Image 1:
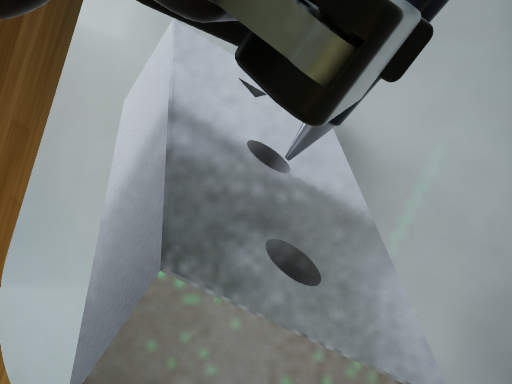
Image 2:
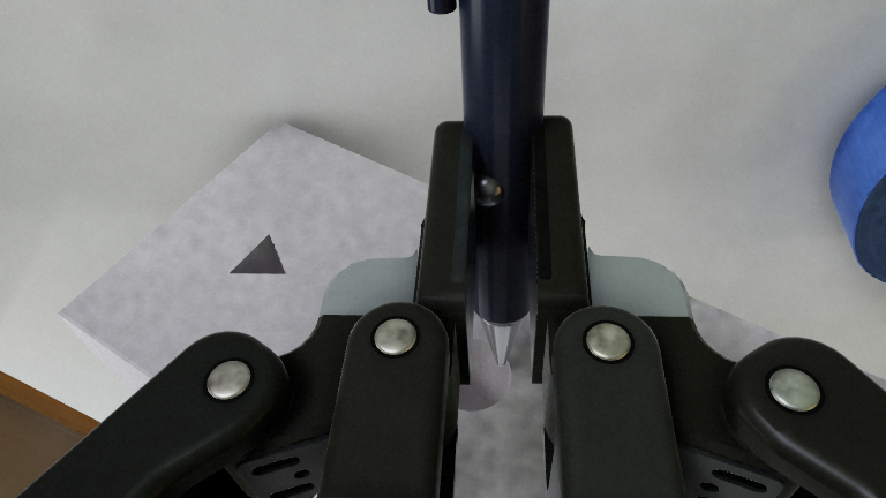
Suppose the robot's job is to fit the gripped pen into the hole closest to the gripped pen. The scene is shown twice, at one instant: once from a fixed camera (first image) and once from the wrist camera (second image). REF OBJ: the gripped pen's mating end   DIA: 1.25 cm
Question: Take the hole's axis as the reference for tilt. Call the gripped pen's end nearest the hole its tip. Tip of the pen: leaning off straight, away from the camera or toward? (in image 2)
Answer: Toward
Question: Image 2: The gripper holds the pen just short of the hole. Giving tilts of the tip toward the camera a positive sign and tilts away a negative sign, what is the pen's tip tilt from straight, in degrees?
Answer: +8°
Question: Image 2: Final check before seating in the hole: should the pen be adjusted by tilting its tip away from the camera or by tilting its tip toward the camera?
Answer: It should be adjusted by tilting its tip 8° away from the camera.
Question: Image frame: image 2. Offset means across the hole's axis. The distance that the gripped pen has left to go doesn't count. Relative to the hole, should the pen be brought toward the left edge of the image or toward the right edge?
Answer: It should be brought toward the left edge.
